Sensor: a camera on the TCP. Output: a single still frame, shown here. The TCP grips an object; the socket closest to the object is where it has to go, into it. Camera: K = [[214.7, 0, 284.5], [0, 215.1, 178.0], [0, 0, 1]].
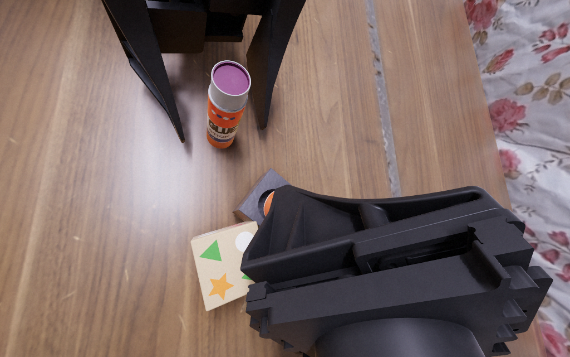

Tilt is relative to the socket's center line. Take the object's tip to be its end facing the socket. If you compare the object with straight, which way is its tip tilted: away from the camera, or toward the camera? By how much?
Toward the camera, 17 degrees
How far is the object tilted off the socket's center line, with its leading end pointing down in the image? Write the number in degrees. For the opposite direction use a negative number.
-24
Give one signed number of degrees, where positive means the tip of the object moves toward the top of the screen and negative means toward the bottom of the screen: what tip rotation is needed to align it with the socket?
-24
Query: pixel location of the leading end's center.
[277, 205]
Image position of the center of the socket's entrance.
[274, 205]
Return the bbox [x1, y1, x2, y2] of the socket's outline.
[258, 189, 289, 222]
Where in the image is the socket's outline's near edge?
[258, 209]
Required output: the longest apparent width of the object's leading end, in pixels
33 px
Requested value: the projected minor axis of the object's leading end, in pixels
24 px
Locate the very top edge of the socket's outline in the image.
[270, 189]
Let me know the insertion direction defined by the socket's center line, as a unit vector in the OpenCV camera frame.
[-0.35, 0.19, 0.92]
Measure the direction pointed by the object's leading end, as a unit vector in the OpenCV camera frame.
[-0.64, -0.17, 0.75]
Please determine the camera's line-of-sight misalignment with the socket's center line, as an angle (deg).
18°
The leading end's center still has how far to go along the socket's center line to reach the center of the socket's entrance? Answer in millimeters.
Unclear from this far: about 4 to 24 mm. A closer look would help.
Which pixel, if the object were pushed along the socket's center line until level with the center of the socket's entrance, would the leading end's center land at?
[274, 206]
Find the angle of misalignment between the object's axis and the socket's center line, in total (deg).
29°
